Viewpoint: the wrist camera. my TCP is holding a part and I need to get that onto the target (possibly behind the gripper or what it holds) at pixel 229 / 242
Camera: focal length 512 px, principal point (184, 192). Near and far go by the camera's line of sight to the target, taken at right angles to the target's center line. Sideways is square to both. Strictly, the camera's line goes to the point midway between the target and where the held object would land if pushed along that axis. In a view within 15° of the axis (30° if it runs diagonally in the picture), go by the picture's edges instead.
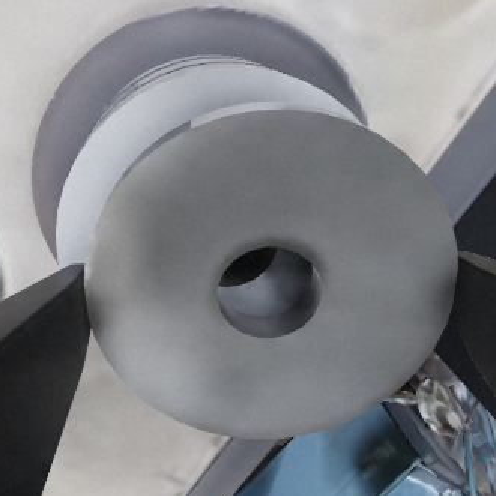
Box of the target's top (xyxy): [55, 67, 393, 384]
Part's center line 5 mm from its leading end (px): (267, 286)
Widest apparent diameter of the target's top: 344 px
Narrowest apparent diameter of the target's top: 312 px
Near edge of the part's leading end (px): (195, 117)
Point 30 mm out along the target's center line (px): (259, 317)
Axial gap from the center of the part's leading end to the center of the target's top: 4 mm
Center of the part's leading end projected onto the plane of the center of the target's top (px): (259, 265)
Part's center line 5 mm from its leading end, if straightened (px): (269, 285)
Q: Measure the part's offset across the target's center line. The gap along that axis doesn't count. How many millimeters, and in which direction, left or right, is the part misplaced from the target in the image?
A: 4 mm, right
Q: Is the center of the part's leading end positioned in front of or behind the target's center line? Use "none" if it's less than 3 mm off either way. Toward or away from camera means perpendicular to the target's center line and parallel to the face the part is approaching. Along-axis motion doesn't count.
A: Behind
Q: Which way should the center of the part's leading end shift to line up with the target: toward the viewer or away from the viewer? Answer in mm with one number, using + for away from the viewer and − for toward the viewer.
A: -8
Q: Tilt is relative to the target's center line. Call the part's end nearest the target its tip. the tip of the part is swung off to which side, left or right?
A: right
